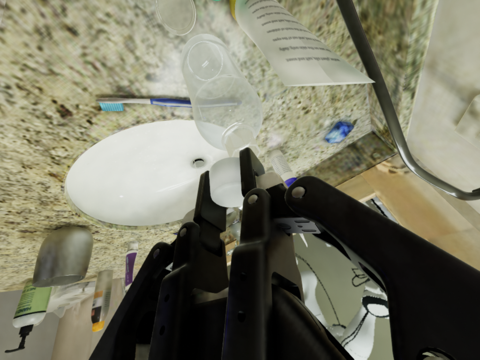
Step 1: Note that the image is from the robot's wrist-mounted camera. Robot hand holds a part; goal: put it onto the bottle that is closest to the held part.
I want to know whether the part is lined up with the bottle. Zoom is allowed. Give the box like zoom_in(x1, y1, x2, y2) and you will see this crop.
zoom_in(180, 110, 300, 230)
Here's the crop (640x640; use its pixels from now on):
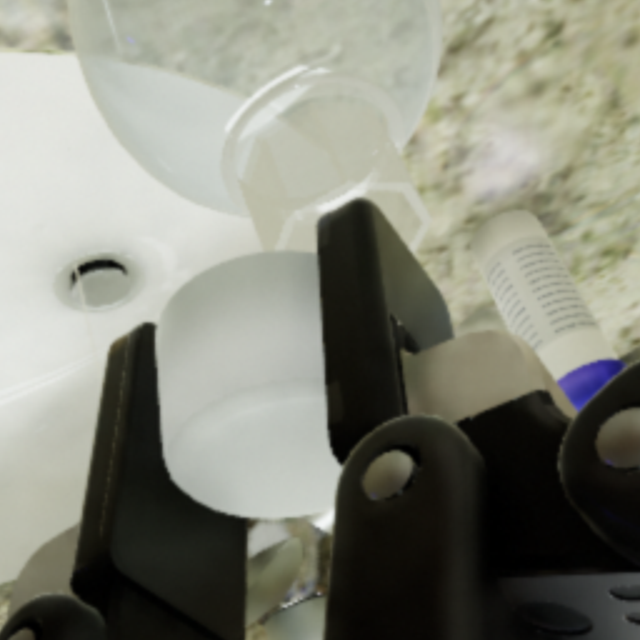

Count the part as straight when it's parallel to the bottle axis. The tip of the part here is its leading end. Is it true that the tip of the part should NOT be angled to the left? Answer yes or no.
no

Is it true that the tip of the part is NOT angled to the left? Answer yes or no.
yes

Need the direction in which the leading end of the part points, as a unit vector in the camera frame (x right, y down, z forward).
[-0.14, -0.78, 0.61]

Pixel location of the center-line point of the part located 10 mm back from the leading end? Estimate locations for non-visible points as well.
(282, 397)

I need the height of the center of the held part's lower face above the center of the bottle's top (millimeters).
14

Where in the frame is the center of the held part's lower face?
(273, 333)

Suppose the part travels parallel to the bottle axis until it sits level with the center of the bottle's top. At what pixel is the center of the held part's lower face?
(245, 249)

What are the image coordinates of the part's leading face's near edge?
(239, 254)

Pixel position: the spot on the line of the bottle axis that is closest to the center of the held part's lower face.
(384, 323)

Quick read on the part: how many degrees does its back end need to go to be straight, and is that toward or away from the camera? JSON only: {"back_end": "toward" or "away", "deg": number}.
{"back_end": "away", "deg": 6}

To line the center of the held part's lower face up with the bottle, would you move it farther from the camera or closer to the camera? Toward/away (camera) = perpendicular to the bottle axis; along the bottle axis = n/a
Farther

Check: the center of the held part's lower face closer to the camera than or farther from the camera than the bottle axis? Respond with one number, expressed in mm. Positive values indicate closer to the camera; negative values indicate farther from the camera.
+7

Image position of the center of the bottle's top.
(351, 243)
